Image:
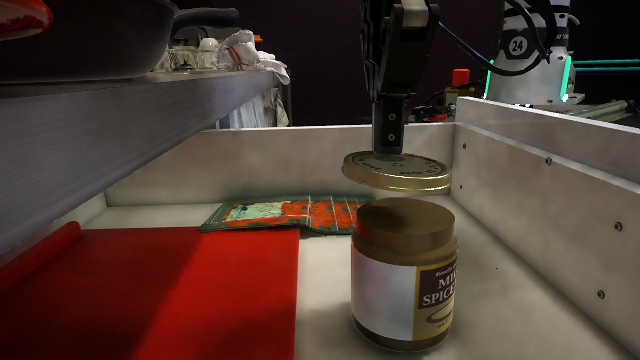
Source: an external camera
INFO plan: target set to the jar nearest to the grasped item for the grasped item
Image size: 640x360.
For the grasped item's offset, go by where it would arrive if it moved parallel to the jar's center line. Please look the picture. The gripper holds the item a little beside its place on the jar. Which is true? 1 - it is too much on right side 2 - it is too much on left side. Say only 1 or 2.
2
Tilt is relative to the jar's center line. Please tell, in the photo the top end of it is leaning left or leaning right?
right
